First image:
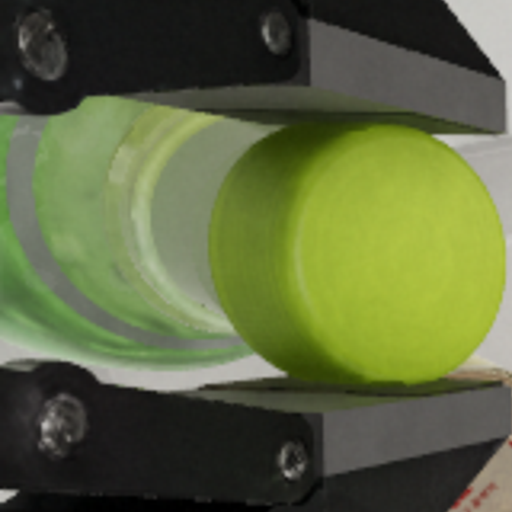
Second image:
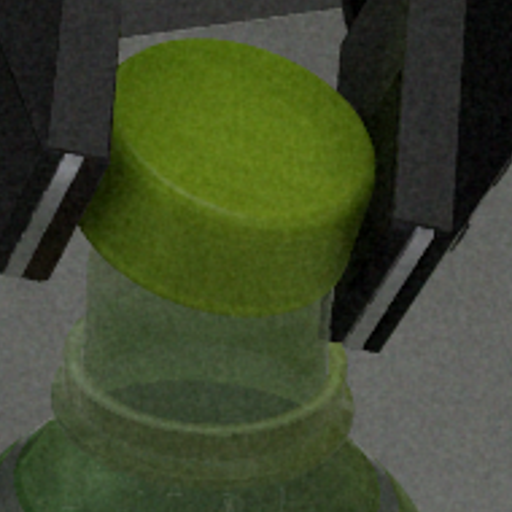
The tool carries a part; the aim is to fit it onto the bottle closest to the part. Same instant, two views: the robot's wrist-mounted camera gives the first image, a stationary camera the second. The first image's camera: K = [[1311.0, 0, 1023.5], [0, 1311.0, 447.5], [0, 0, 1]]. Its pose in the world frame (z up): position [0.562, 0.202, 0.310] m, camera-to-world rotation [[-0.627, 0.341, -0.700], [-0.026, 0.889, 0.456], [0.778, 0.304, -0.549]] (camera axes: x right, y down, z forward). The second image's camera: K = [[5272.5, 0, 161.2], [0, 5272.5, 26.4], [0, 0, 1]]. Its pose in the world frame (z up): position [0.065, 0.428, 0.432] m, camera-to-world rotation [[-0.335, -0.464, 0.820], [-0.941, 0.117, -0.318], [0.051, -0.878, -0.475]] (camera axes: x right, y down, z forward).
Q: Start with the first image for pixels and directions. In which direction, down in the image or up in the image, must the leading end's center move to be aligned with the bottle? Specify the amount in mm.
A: Up, 0.5 mm
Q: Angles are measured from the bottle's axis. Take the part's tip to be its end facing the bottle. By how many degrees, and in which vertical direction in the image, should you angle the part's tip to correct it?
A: 15° up
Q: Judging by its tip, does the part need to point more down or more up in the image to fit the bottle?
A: up
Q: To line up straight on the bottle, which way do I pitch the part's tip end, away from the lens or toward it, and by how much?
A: Away from the lens, 6°
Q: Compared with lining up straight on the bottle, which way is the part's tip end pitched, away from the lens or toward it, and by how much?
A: Toward the lens, 6°
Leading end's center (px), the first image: [336, 255]
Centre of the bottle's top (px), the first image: [310, 238]
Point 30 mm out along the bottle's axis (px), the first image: [446, 300]
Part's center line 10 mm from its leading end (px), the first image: [396, 257]
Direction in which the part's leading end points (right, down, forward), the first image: [-0.90, -0.08, 0.43]
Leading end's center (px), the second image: [209, 215]
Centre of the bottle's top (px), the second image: [210, 269]
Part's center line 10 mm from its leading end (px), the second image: [235, 143]
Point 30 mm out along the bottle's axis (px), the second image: [227, 14]
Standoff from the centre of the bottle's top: 6.5 mm
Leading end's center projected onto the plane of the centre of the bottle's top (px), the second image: [205, 269]
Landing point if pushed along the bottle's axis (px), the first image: [309, 243]
